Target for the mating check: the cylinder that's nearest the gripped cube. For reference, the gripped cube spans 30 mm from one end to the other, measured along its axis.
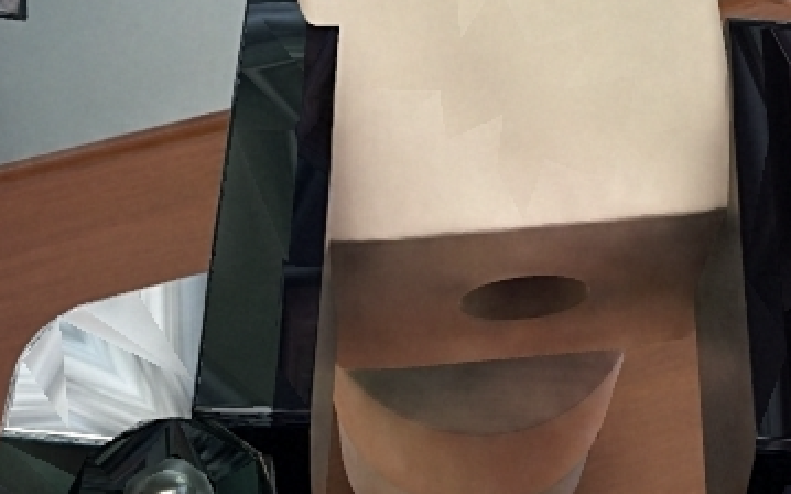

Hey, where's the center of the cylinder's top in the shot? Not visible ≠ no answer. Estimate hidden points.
(477, 275)

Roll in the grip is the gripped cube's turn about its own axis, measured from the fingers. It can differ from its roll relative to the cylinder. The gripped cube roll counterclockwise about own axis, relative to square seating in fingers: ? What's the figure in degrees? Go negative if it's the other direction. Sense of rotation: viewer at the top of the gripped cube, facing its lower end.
8

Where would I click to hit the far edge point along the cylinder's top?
(488, 125)

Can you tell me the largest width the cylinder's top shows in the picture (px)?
327 px

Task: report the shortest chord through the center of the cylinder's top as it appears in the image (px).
305 px

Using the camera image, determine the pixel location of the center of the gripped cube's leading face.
(499, 201)

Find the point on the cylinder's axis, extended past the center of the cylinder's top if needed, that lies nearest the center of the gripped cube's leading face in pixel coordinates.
(480, 229)

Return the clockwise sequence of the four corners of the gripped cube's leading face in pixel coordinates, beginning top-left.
(312, 65), (654, 40), (697, 344), (333, 375)

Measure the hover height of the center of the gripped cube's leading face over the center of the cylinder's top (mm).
10.7 mm

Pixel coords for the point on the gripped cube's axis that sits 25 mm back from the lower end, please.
(511, 72)

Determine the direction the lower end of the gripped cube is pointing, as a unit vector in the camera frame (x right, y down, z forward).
[-0.03, 0.36, 0.93]

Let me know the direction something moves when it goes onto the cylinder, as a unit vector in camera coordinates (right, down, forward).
[-0.03, 0.38, 0.93]

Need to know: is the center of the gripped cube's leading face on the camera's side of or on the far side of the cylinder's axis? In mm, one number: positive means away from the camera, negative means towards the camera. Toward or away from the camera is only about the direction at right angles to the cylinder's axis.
2.7

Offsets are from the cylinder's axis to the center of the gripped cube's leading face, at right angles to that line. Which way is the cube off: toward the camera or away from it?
Away from the camera, 2.7 mm.
